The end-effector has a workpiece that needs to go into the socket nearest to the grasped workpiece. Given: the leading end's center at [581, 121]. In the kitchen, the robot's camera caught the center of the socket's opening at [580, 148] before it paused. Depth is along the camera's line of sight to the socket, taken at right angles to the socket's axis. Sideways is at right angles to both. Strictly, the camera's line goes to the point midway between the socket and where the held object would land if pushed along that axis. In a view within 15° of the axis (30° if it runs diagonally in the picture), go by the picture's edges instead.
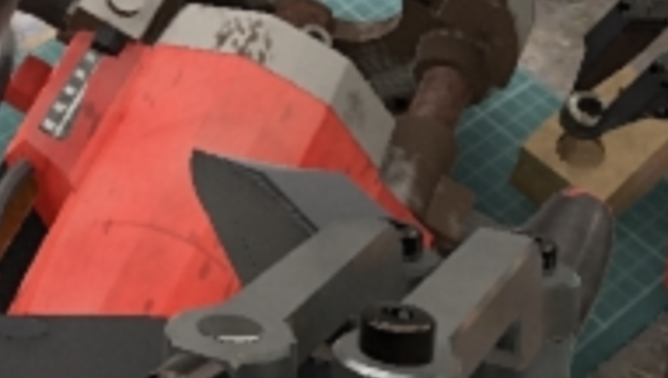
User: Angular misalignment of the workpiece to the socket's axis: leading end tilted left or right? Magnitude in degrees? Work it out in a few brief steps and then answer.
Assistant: Leading end at [581, 121]
10 mm back along its center line: [588, 110]
If it were straight, that would be at [583, 111]
The difference has a component of 4.3 px right
At about 2.62 px/mm, that's 4.3 / 2.62 = 1.6 mm
Its rear end leans asin(1.6 / 10) = 9° that way, so its leading end points left
So: left, 9 degrees

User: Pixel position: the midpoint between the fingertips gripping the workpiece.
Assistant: [581, 118]

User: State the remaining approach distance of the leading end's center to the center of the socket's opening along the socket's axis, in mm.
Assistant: Can't tell exactly from this far: probably 0 to 75 mm. A closer look would settle it.

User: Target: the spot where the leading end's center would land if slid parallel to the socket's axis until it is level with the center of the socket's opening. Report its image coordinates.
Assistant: [574, 151]
